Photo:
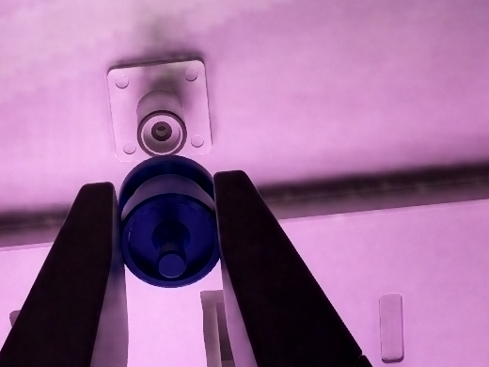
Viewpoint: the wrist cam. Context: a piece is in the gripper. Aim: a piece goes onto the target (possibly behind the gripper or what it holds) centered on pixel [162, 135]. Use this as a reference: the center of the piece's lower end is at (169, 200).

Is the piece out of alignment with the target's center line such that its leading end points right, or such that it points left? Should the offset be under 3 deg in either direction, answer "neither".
neither
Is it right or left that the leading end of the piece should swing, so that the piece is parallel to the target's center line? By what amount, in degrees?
1 deg left
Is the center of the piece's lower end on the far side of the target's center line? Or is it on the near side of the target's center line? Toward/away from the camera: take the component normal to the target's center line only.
Far side
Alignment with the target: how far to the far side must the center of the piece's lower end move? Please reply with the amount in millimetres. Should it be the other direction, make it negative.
-2
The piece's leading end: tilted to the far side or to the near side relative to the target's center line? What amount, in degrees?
1 deg to the near side
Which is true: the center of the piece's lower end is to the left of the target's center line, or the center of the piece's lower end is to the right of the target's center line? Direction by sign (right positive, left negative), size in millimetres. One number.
0
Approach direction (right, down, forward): [0.01, -0.32, 0.95]
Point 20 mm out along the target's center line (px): (165, 172)
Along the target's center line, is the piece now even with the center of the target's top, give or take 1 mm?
No
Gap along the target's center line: 27 mm
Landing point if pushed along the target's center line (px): (164, 147)
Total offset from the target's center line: 2 mm
